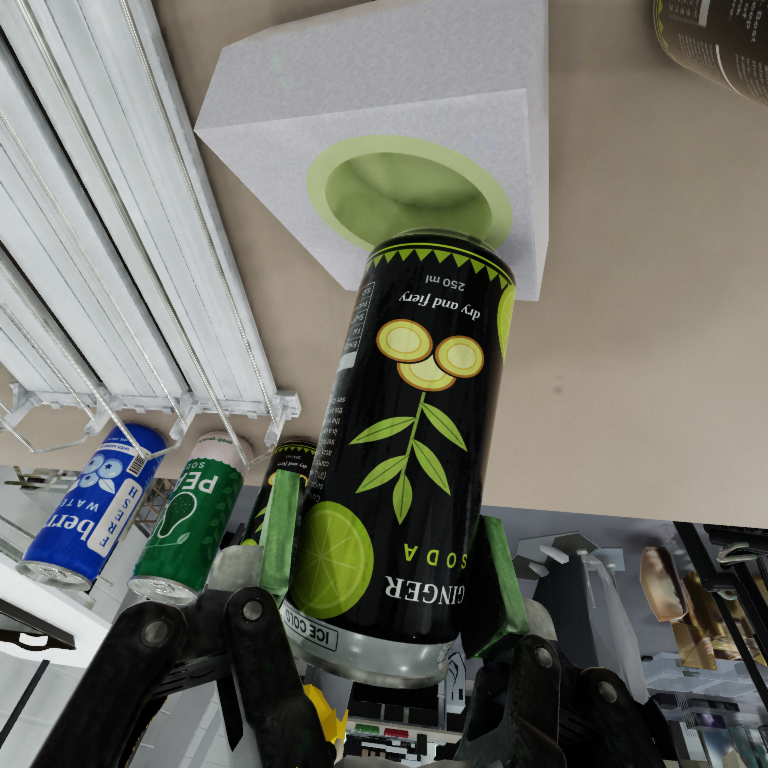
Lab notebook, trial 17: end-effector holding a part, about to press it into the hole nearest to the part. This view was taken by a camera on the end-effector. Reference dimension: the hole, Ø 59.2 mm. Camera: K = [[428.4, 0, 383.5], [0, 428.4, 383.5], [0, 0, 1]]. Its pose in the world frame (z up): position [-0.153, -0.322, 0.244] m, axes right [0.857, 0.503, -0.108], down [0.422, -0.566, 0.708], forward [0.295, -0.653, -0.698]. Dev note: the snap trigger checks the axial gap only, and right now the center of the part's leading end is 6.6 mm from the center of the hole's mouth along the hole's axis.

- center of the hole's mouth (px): (407, 214)
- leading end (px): (442, 263)
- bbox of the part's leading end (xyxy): [383, 224, 505, 294]
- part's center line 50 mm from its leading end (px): (416, 385)
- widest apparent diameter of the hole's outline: 171 px
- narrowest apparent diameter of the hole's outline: 99 px
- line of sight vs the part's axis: 59 deg
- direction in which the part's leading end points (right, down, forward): [0.22, -0.94, 0.25]
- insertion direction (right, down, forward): [0.22, -0.96, 0.18]
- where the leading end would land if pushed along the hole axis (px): (445, 248)
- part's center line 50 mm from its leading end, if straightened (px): (415, 387)

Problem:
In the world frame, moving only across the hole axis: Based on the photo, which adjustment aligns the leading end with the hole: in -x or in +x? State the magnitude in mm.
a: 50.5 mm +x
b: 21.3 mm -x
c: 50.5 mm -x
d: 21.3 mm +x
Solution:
b

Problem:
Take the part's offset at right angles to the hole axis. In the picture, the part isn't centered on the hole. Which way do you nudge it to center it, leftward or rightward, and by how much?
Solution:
Leftward, 16.7 mm

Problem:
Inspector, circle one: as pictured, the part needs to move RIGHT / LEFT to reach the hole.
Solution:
Left

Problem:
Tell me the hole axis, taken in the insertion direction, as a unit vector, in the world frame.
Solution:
[-0.16, 0.54, -0.83]

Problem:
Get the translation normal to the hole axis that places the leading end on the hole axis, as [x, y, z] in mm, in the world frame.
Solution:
[-21.3, 6.3, 8.2]

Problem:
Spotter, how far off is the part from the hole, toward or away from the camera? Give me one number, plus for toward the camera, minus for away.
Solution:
-16.7 mm

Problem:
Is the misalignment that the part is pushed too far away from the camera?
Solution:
Yes

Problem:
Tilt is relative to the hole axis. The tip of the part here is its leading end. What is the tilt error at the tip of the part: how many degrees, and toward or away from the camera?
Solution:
4° away from the camera
